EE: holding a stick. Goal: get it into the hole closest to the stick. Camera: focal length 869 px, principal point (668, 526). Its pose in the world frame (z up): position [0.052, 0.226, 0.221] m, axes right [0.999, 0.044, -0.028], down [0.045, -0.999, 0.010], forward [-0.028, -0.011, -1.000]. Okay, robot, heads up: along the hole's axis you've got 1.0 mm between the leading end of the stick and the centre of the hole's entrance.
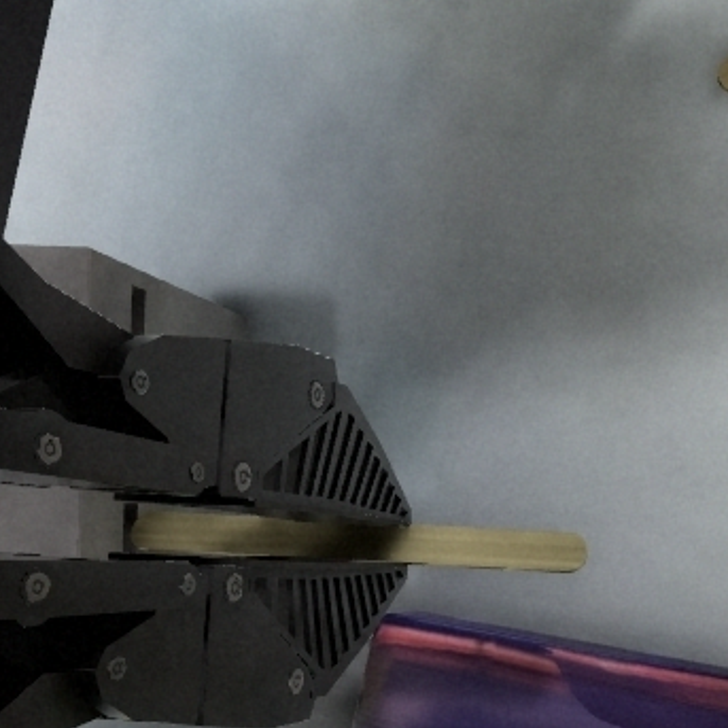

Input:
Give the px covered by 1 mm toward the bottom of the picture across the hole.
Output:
4.2
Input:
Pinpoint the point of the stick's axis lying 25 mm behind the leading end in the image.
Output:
(233, 535)
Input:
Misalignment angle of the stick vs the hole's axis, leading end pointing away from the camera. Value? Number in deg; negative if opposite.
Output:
2
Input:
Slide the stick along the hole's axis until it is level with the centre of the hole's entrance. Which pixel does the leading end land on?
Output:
(129, 529)
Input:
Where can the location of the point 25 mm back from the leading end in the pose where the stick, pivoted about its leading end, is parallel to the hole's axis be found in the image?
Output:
(236, 534)
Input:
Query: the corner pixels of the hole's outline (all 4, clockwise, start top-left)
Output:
(124, 503), (137, 503), (135, 556), (122, 557)
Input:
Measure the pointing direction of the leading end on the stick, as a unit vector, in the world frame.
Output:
[-1.00, 0.00, -0.04]
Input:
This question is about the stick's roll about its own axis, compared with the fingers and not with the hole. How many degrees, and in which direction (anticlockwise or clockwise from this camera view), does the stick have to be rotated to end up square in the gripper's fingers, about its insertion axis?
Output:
19°, anticlockwise
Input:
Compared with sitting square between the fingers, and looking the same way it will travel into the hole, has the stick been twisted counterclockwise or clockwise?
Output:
clockwise
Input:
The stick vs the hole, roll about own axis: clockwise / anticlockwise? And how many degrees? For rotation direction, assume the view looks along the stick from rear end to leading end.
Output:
22 degrees clockwise
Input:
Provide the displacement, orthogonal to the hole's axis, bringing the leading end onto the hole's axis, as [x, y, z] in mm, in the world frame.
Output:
[0.0, -0.1, -0.1]
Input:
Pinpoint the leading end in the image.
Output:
(133, 530)
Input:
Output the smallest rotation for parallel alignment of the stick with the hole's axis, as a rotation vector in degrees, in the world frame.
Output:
[0, 2, 0]
